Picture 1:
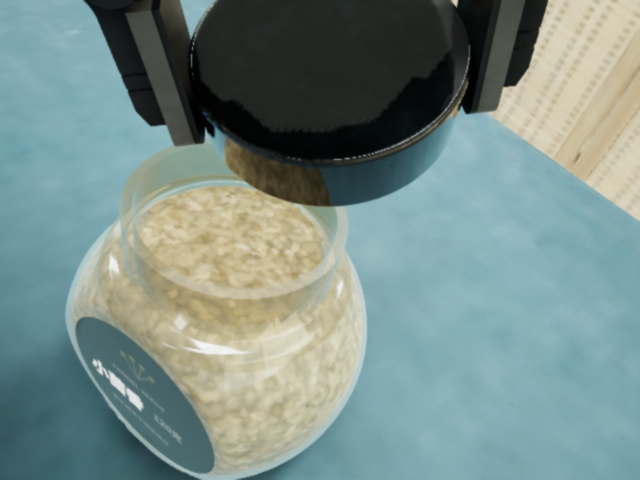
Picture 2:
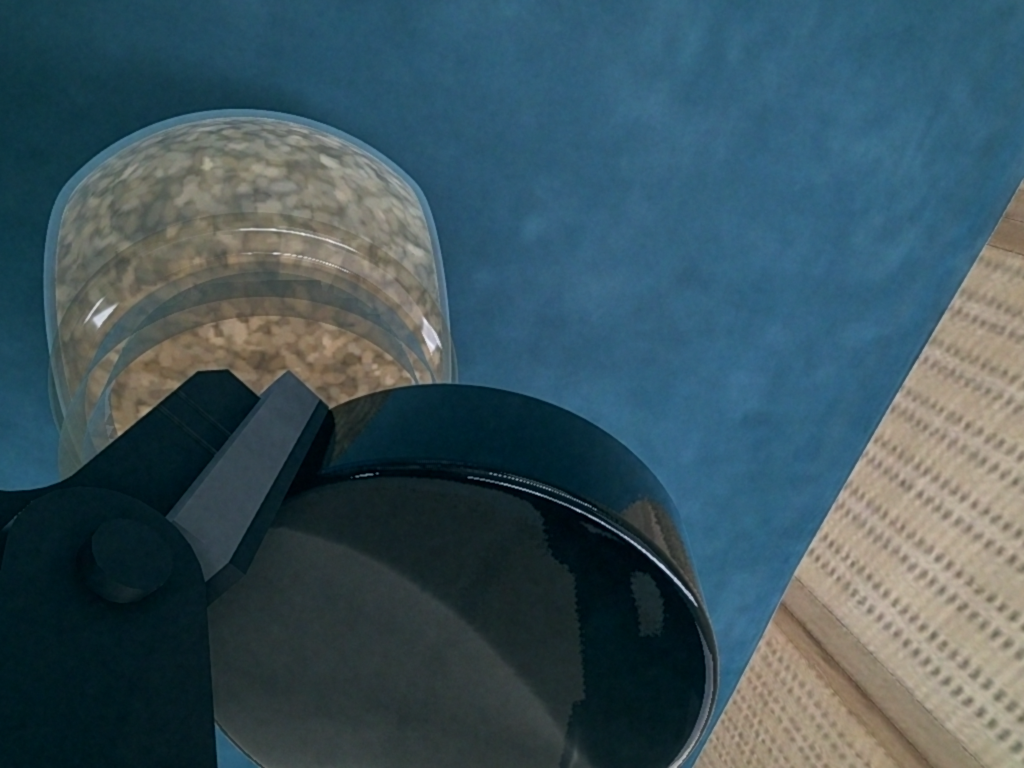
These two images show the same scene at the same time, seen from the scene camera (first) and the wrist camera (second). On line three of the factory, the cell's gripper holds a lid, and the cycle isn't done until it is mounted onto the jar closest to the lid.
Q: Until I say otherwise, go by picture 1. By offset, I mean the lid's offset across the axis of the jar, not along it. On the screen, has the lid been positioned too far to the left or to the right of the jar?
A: It has been positioned too far to the right.

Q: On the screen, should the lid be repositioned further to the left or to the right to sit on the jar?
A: It should be repositioned further to the left.

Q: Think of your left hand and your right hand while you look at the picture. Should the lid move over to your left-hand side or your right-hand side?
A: It should move over to the left-hand side.

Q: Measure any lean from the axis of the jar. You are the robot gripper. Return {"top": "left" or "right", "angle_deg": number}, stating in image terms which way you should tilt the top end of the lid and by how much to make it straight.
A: {"top": "right", "angle_deg": 12}

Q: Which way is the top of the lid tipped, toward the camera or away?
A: toward

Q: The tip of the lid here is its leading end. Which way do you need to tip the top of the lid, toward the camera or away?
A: away

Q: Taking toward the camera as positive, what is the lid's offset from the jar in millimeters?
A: -19 mm

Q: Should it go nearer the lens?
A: Yes
